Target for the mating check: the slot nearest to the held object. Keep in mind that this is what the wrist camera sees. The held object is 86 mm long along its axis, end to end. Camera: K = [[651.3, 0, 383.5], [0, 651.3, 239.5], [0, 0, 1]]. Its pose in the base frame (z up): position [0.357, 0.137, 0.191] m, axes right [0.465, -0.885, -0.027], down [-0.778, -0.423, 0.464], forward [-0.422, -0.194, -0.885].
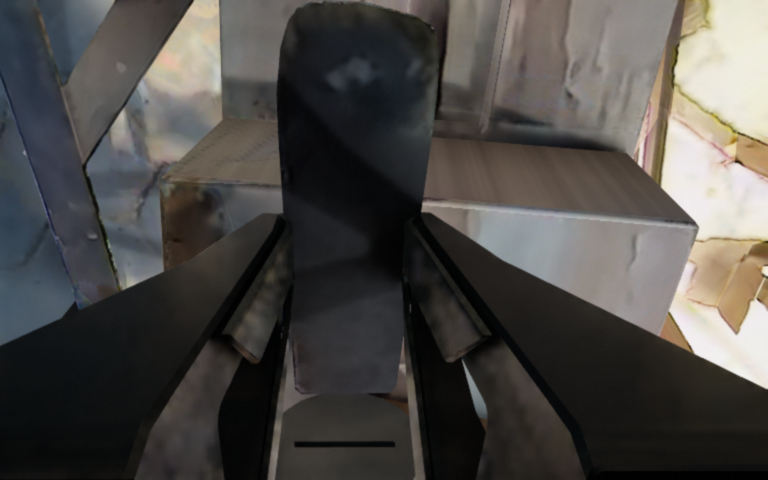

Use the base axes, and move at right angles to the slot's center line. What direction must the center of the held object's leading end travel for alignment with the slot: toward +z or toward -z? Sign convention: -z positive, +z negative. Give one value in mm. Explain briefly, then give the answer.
Move to the right ≈ 0.2 mm, along [0.42, -0.91, -0.06]
Move away from the viewer ≈ 3.6 mm, along [-0.02, 0.05, -1.00]
z: 0.2 × -0.06 + 3.6 × -1.0 = -3.6 mm
Answer: 3.6

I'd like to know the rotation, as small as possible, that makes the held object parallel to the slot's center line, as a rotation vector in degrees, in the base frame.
[-4, 9, 1]

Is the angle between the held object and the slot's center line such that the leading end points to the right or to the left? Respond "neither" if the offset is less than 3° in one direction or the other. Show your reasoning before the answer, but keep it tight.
Leading end at (345, 392)
50 mm back along its center line: (352, 209)
If it were straight, that would be at (351, 184)
The difference has a component of 1.7 px to the right
At about 5.54 px/mm, that's 1.7 / 5.54 = 0.3 mm
Its tail end leans asin(0.3 / 50) = 0° that way
Answer: neither

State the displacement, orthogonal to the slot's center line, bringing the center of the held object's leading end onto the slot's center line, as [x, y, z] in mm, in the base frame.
[0.0, 0.0, -3.6]

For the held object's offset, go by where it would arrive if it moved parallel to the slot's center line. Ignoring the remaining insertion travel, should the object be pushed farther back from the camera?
Yes.

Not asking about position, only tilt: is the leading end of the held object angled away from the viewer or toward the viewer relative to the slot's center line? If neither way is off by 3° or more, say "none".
Away

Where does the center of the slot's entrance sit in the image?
(344, 444)

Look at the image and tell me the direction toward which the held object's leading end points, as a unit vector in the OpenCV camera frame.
[-0.06, 0.79, 0.62]

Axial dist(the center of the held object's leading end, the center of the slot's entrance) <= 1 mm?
No

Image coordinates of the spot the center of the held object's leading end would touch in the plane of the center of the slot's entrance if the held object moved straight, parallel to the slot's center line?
(343, 455)
